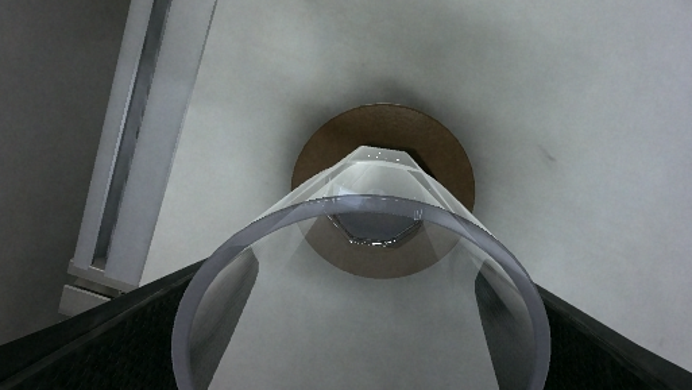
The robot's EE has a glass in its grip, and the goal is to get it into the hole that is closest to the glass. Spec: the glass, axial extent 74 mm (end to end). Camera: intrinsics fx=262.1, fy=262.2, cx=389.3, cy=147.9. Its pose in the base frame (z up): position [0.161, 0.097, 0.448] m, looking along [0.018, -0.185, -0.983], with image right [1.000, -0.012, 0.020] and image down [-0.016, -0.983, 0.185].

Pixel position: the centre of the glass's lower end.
(376, 198)
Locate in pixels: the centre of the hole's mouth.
(383, 197)
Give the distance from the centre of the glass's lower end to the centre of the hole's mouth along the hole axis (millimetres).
3.3 mm
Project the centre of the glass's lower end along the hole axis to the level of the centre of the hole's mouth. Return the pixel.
(376, 195)
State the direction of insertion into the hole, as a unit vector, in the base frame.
[0.00, 0.00, -1.00]
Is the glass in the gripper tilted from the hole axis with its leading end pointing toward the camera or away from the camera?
toward
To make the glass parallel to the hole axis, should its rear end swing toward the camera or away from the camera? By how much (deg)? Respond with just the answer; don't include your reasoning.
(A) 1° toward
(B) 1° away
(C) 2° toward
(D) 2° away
C
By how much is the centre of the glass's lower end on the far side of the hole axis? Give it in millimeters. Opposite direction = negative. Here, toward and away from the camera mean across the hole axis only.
-0.7
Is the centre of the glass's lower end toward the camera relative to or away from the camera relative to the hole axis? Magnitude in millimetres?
toward, 0.7 mm
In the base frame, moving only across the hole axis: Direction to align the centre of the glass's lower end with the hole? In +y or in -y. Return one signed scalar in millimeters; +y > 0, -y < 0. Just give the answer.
-0.9
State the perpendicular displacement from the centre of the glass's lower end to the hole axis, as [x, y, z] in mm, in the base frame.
[3.3, -0.9, 0.0]
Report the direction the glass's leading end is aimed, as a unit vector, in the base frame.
[0.00, 0.03, -1.00]
